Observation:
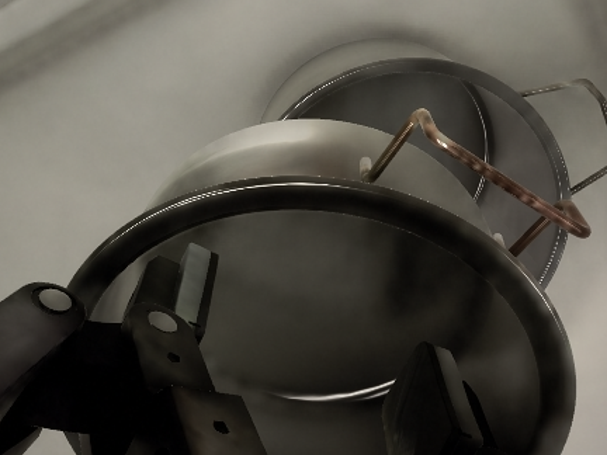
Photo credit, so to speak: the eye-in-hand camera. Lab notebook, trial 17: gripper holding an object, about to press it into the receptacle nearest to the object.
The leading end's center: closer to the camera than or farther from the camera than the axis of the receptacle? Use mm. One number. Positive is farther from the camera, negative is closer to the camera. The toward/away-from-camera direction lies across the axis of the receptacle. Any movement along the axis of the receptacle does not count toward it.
-11.7

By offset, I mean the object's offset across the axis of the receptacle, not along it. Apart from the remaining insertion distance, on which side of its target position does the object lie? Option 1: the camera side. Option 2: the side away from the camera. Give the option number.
1

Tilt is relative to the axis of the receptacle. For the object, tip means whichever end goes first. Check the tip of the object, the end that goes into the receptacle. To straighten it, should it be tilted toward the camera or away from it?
Away from it

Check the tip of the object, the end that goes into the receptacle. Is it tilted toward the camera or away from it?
Toward the camera

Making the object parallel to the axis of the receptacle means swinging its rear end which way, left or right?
Right

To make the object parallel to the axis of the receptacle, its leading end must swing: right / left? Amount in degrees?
Left, 9°
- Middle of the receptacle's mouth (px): (404, 225)
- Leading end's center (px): (311, 274)
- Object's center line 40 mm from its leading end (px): (303, 391)
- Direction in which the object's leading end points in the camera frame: [0.11, -0.50, 0.86]
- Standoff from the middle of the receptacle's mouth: 40.3 mm
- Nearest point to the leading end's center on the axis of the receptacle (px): (432, 284)
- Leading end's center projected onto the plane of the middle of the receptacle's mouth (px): (303, 216)
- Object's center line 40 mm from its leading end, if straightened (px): (324, 359)
